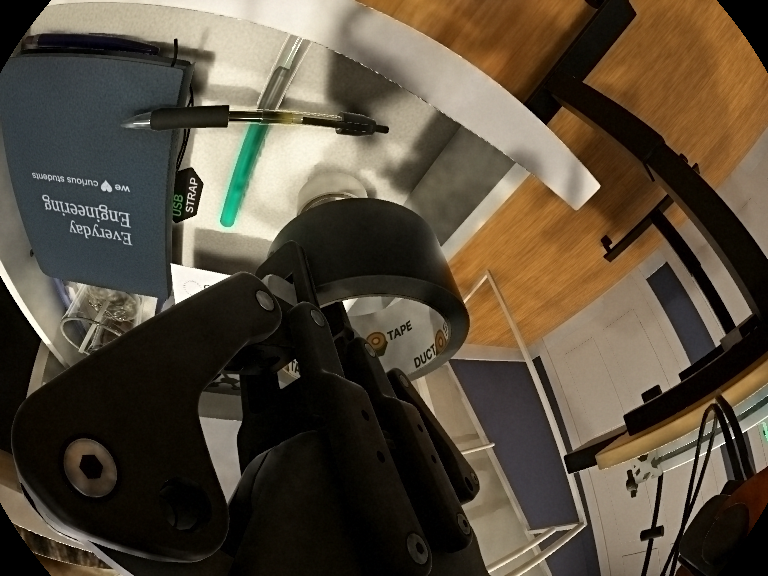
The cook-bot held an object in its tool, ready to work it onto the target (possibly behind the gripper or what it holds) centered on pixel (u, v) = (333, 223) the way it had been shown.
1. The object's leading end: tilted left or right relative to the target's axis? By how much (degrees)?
Right, 1 degree
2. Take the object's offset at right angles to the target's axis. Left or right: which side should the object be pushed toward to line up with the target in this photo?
left
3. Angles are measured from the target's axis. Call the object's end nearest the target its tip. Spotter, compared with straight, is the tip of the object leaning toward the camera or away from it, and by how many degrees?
Away from the camera, 4°
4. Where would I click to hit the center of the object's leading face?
(354, 273)
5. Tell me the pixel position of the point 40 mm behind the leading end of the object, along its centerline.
(362, 335)
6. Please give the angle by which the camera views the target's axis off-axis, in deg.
41 degrees
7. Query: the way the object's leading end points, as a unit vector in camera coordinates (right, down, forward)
[-0.15, -0.75, 0.64]
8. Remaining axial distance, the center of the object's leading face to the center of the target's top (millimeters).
40.7 mm
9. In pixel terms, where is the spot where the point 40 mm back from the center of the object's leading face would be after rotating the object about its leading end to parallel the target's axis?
(364, 338)
